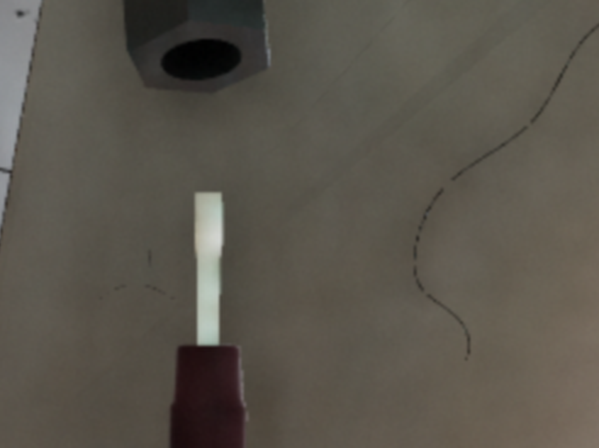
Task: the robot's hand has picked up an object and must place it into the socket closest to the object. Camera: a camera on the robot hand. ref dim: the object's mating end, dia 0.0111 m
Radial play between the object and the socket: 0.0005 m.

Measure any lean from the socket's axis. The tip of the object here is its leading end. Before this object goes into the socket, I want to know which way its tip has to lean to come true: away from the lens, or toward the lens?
Away from the lens
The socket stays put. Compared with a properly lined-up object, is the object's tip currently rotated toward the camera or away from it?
The tip is rotated 7° toward the camera.
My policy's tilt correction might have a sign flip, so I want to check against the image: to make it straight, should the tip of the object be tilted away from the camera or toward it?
The tip should be tilted away from the camera.
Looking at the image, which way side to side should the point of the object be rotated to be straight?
Left
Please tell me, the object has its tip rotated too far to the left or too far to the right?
Too far to the right.
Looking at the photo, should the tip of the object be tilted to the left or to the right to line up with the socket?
To the left.
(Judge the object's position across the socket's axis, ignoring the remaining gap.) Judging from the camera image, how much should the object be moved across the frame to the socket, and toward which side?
0.6 mm toward the right
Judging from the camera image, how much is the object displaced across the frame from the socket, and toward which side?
0.6 mm toward the left
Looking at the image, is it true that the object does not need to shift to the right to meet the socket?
No
